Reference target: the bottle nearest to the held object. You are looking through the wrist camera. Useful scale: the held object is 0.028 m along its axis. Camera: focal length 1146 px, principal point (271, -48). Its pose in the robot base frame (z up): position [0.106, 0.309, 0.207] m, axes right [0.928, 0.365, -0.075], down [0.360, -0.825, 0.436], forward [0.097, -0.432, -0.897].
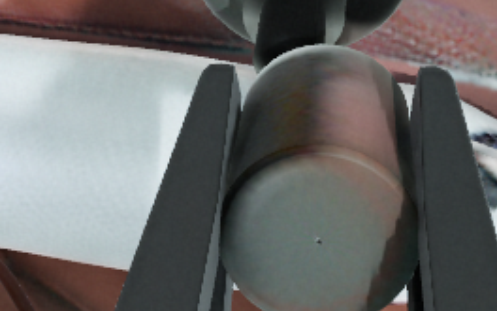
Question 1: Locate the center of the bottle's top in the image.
(288, 61)
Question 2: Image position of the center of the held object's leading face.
(325, 120)
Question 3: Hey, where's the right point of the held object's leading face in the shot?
(409, 128)
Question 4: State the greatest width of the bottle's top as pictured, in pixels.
71
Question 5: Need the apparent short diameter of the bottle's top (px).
60
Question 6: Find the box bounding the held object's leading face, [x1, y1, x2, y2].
[242, 42, 409, 195]
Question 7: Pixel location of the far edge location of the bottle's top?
(285, 91)
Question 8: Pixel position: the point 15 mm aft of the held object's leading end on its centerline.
(322, 178)
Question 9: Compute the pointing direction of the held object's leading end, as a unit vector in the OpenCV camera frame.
[0.07, -0.29, 0.95]
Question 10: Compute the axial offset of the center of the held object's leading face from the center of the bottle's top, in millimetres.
5
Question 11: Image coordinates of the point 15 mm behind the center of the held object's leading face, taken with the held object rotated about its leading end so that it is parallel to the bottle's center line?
(321, 196)
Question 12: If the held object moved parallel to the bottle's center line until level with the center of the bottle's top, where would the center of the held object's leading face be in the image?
(326, 96)
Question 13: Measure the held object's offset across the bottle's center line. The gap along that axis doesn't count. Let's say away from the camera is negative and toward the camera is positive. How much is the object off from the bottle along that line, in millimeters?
-5 mm
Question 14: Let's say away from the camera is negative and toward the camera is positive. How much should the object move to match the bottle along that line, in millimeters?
+5 mm
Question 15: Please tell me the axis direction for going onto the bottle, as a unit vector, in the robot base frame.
[0.00, 0.00, -1.00]
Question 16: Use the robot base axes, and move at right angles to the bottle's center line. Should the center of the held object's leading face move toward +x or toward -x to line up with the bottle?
-x
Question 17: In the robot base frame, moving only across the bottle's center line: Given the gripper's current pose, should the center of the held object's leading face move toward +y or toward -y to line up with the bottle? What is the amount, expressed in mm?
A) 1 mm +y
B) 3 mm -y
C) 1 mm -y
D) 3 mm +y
D
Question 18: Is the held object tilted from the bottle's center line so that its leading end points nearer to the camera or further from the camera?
Further
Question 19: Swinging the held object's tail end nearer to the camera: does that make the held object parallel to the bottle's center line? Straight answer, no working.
No
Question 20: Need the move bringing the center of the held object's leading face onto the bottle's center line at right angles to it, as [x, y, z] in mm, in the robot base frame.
[-6.5, 2.8, 0.0]
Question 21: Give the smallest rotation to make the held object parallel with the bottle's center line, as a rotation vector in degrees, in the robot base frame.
[8, 3, 0]
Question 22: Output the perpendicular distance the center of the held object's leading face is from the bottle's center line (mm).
7
